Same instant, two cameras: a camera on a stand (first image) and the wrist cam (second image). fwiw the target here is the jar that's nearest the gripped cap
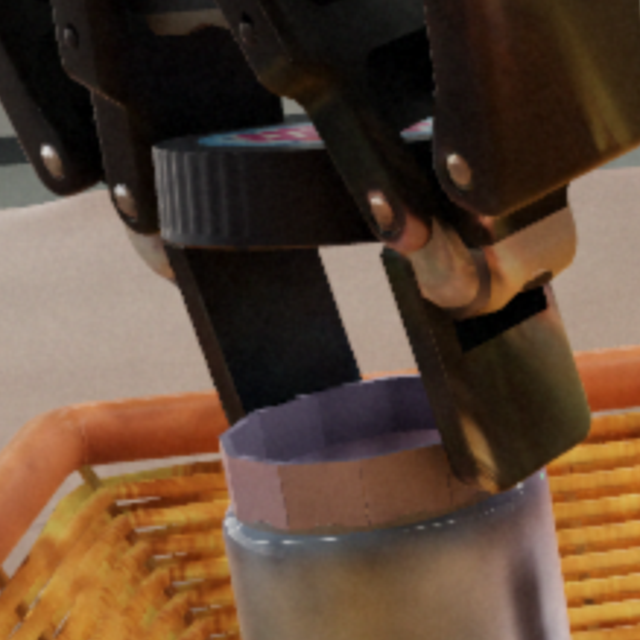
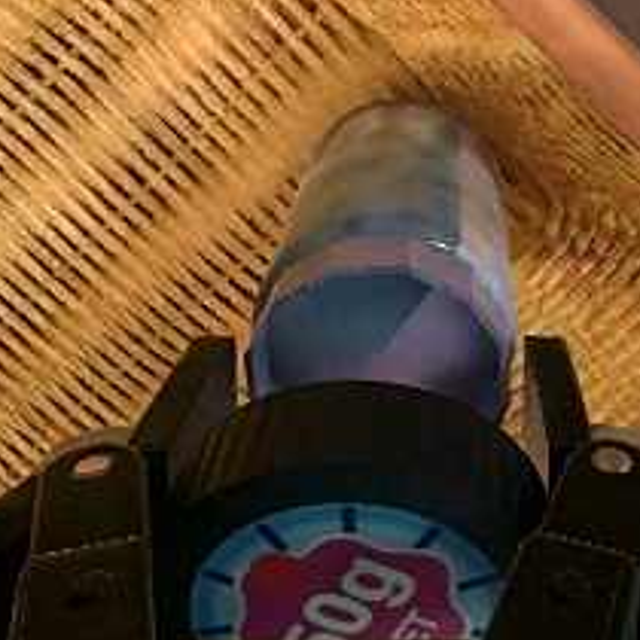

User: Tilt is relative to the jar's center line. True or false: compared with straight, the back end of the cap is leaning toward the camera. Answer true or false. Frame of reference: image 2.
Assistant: false
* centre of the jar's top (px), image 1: [373, 414]
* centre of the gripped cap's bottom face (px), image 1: [345, 222]
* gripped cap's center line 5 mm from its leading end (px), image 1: [342, 189]
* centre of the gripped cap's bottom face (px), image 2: [361, 525]
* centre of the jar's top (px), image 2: [378, 382]
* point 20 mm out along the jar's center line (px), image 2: [366, 470]
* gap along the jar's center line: 30 mm
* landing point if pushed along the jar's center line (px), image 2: [380, 385]
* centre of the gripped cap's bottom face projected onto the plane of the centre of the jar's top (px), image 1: [375, 413]
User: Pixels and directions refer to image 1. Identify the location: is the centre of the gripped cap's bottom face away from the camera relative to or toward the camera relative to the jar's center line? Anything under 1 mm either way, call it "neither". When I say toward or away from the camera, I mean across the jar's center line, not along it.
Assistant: neither
